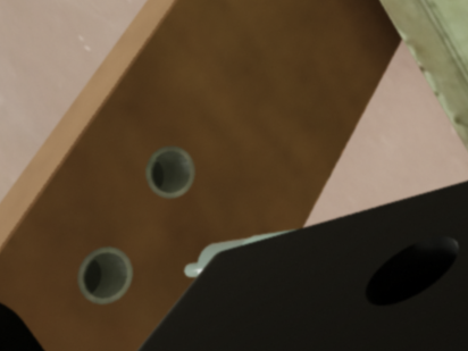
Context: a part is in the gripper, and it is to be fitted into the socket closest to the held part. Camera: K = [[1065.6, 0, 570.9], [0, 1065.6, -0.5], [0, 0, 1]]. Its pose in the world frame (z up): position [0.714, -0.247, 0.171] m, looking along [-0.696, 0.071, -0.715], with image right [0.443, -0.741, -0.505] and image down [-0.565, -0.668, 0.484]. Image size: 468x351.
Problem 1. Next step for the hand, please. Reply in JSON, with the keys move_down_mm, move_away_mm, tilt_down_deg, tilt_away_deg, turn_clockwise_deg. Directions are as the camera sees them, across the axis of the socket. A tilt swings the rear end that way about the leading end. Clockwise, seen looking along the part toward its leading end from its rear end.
{"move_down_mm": 0.1, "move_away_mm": 2.7, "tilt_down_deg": 3, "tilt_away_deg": -9, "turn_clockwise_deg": 0}
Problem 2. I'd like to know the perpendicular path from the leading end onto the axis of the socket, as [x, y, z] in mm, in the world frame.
[-0.8, -1.6, -2.1]
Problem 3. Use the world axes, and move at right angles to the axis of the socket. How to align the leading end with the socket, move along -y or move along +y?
-y
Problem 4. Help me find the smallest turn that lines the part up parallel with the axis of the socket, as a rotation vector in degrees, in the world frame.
[-4, -8, 3]
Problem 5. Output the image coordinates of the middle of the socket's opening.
[105, 275]
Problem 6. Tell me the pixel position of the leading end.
[187, 270]
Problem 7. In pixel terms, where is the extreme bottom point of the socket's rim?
[104, 298]
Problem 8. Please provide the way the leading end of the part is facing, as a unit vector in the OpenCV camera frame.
[-0.83, 0.22, 0.51]
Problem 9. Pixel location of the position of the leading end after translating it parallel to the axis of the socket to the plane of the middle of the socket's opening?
[90, 275]
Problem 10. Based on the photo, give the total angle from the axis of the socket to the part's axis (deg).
9.5
